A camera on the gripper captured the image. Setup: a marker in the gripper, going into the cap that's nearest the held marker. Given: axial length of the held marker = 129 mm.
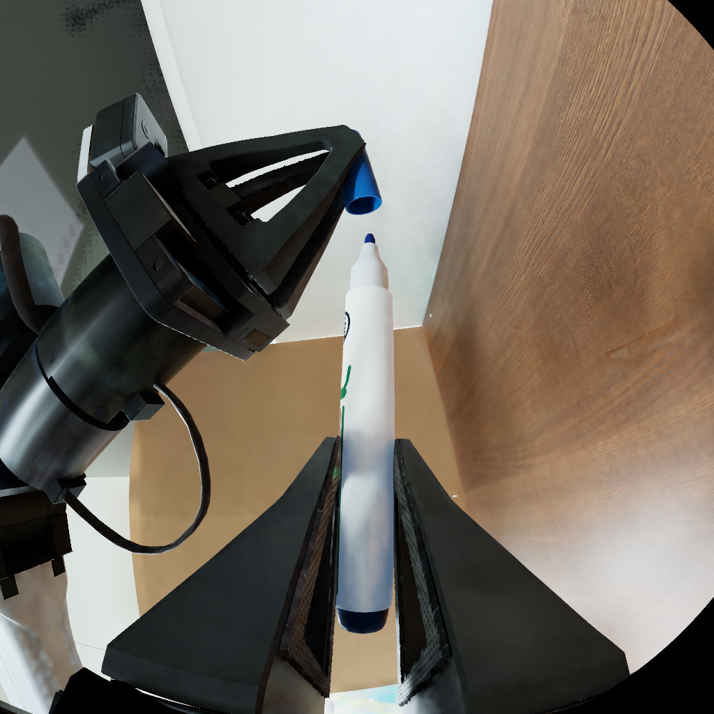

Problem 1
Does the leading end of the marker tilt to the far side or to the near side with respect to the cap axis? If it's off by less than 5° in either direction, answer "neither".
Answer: Far side
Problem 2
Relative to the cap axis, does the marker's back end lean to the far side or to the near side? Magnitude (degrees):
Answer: Near side, 16.8°
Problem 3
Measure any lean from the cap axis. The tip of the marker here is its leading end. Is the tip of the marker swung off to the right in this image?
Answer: Yes.
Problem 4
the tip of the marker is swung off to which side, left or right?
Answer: right
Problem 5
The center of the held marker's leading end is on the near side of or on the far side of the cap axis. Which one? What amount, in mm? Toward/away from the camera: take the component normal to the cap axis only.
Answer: Near side, 8.4 mm
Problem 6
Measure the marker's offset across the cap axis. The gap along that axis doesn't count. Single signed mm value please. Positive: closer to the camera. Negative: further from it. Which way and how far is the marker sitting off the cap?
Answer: 8.4
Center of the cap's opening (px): x=364, y=205
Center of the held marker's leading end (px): x=369, y=234
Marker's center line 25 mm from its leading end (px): x=369, y=290
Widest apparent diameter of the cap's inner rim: 33 px
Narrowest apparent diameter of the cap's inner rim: 16 px
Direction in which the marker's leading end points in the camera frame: [0.03, -0.93, 0.37]
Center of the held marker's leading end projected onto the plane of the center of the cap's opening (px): x=359, y=195
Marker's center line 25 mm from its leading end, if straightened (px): x=385, y=296
